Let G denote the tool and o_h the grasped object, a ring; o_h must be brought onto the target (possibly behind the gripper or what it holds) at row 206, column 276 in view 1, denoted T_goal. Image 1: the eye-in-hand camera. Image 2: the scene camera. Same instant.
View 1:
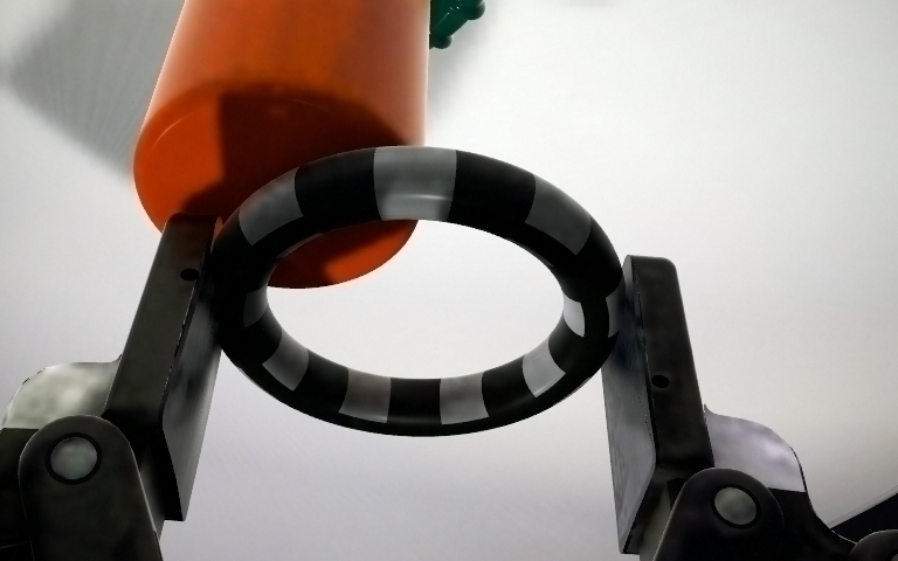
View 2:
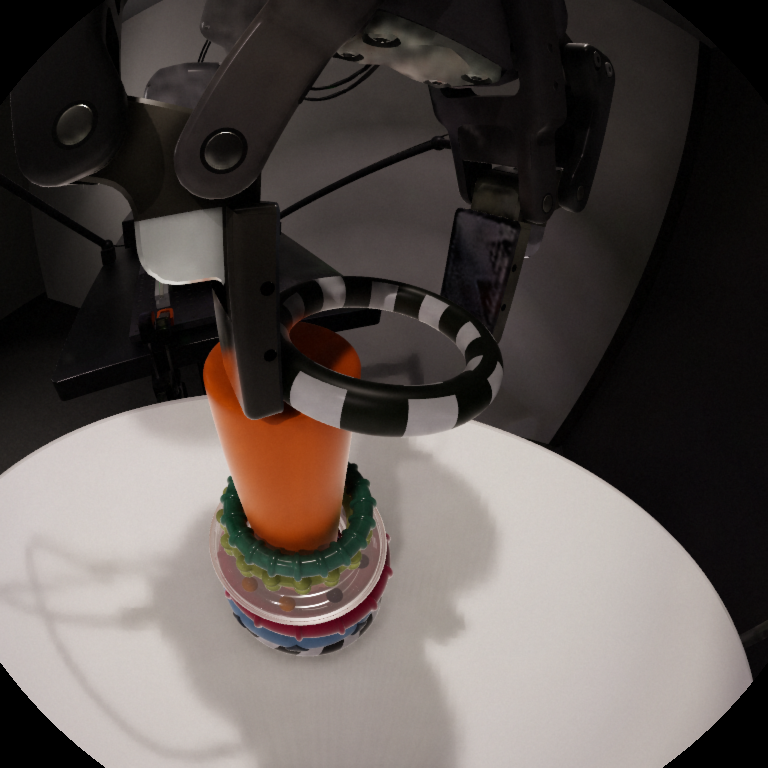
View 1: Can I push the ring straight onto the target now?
Not yet. Move the ring 21.0 mm left and 10.3 mm closer to the camera. Then slide it straight on.
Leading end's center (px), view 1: (416, 283)
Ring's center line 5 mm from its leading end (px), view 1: (415, 310)
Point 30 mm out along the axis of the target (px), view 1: (244, 383)
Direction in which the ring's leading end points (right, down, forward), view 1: [0.01, -0.77, 0.64]
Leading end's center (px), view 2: (376, 352)
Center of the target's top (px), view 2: (281, 353)
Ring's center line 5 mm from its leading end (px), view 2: (380, 335)
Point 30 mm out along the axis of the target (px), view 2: (282, 231)
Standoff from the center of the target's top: 2.4 mm
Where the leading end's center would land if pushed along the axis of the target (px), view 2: (375, 360)
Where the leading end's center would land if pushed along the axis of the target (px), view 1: (417, 271)
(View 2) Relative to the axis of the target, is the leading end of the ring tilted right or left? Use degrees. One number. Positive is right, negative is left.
-1
